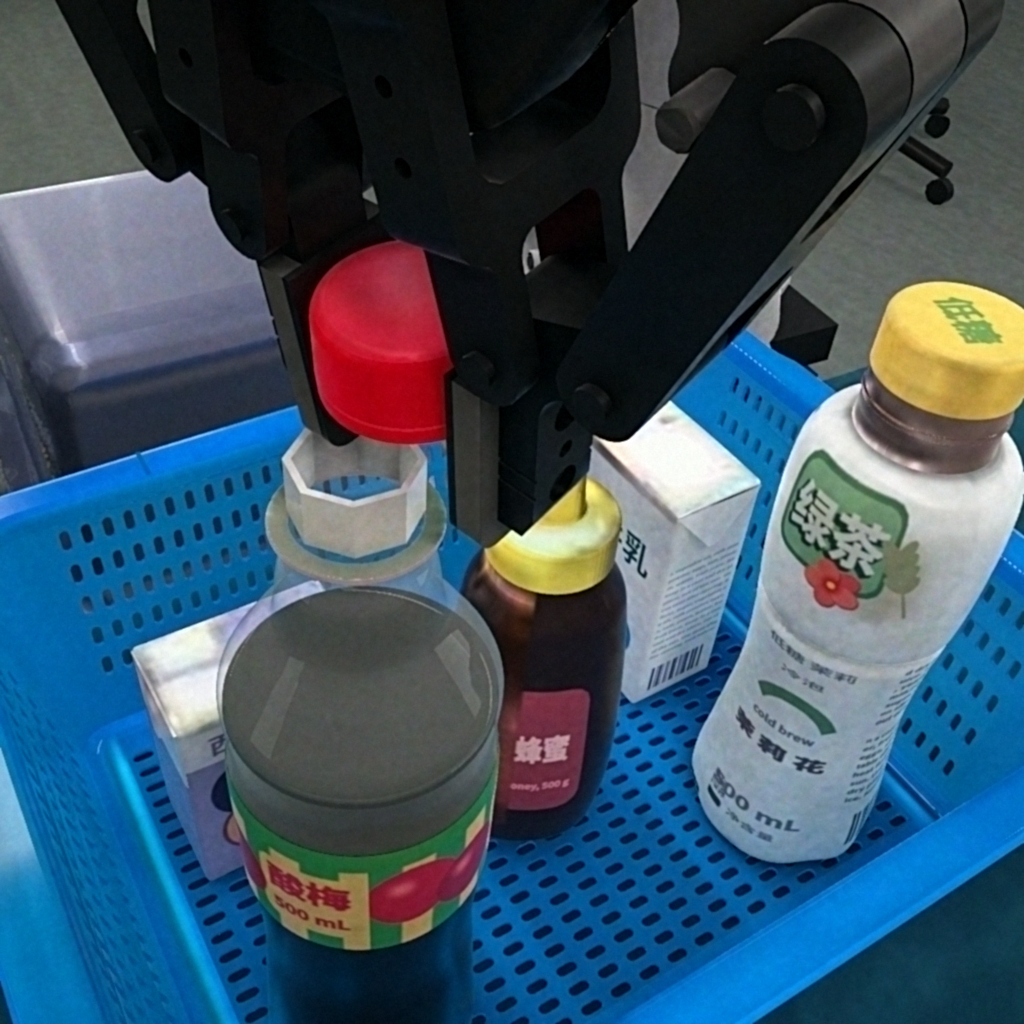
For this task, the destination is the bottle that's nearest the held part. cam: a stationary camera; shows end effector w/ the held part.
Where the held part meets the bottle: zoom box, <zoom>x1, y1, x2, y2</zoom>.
<zoom>110, 150, 660, 700</zoom>
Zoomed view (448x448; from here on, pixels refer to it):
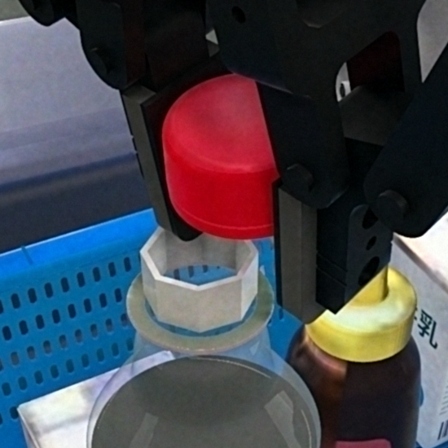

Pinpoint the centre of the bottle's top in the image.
(199,251)

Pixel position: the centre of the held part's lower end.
(249,182)

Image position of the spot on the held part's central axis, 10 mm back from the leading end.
(244,142)

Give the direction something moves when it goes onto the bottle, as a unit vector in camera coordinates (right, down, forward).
[-0.07, 0.73, 0.68]

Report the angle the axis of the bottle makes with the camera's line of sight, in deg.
50

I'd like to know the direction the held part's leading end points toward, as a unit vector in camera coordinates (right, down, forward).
[0.01, 0.64, 0.77]

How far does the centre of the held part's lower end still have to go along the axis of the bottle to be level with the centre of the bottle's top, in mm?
25.0 mm

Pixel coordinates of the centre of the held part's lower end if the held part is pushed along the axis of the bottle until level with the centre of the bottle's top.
(247,279)

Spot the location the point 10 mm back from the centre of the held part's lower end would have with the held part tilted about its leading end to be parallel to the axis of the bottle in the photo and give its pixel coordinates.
(249,138)

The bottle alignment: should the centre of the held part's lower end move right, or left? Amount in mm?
10.2 mm left

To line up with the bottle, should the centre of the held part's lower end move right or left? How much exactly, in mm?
10.2 mm left

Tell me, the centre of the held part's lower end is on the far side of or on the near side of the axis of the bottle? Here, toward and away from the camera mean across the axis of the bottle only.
Near side

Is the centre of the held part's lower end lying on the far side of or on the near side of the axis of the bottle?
Near side

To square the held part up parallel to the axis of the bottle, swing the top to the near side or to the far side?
Far side

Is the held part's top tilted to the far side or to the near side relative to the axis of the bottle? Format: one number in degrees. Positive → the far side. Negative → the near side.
-7
